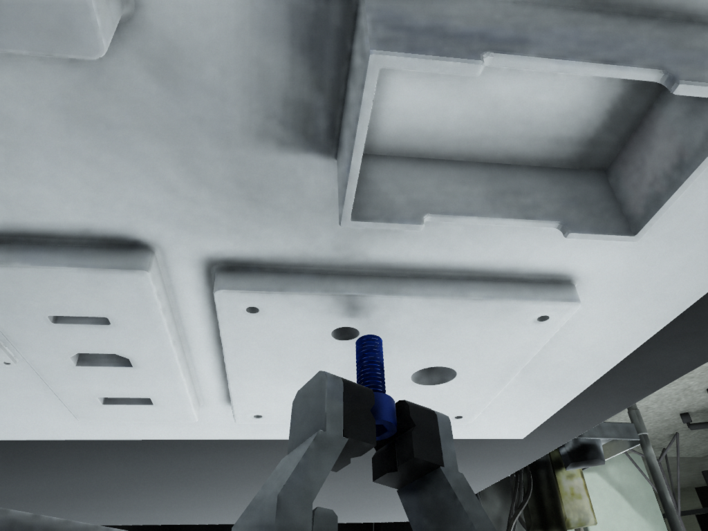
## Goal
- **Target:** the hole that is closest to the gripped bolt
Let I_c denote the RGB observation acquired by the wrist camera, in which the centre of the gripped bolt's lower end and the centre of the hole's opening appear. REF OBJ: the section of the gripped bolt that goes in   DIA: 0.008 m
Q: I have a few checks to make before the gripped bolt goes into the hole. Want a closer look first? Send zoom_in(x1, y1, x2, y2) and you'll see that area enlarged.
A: zoom_in(250, 270, 450, 470)
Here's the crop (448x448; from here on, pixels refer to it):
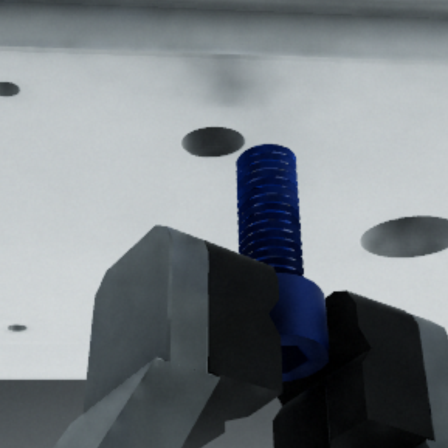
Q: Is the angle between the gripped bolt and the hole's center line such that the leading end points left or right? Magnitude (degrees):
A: right, 1 degree
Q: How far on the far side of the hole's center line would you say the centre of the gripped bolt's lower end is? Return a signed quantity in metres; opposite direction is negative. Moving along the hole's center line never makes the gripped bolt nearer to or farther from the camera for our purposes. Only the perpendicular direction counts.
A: -0.0082
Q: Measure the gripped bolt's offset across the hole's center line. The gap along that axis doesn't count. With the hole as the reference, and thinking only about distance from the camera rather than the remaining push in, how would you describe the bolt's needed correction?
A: Further from the camera
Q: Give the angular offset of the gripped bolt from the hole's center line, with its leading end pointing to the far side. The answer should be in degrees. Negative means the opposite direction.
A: 8
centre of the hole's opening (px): [212, 142]
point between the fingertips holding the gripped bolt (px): [272, 286]
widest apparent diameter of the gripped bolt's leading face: 61 px
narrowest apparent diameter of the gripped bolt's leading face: 35 px
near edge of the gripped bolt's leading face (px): [265, 142]
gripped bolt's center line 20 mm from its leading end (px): [272, 295]
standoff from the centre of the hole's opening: 0.0074 m
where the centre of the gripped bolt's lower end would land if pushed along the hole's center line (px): [262, 112]
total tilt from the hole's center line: 8 degrees
